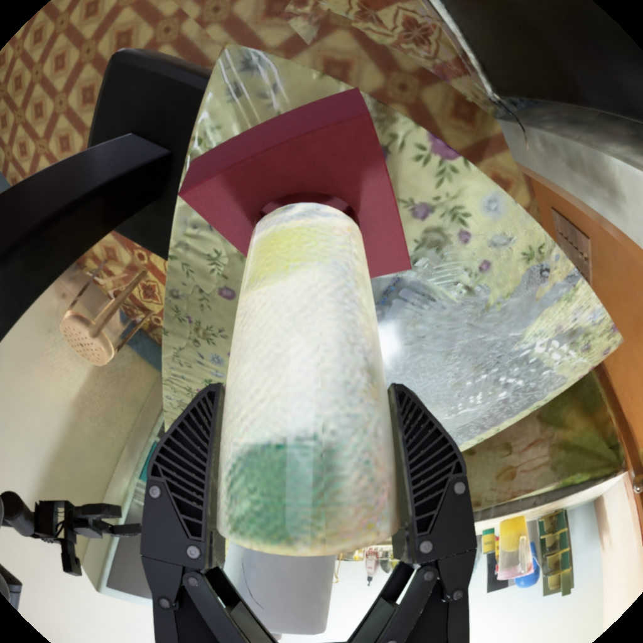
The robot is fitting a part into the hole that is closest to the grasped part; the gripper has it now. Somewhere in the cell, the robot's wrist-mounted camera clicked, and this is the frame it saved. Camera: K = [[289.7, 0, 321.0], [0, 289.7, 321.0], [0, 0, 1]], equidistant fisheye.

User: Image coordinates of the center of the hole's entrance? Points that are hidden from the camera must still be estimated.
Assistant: (306, 231)
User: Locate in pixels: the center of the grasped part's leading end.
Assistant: (306, 239)
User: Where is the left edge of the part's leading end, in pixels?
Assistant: (254, 241)
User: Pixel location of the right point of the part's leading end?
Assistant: (359, 239)
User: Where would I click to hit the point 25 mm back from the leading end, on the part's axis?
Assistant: (306, 281)
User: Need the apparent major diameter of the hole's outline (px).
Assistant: 106 px
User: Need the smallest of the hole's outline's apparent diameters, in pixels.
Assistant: 70 px
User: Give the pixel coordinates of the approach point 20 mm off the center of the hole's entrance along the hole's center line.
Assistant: (307, 261)
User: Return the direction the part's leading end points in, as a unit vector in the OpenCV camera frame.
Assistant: [-0.02, -0.91, 0.41]
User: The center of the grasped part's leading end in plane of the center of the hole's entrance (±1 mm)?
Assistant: No
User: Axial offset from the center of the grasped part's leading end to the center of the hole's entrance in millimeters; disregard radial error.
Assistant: 10.4 mm
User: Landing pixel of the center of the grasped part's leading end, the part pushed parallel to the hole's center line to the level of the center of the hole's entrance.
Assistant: (306, 224)
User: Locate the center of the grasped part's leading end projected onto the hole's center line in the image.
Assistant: (307, 246)
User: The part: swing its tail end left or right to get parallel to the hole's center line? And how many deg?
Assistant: Right, 2°
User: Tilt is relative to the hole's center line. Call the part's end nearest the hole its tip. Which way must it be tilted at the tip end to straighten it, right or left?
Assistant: left
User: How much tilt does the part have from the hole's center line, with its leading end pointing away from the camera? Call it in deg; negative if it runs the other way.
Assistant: 1
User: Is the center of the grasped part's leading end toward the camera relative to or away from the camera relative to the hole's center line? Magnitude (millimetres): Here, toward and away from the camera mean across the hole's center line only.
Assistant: Toward, 5.5 mm
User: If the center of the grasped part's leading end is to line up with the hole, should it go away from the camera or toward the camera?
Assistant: Away
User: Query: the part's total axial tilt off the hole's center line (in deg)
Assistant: 2°
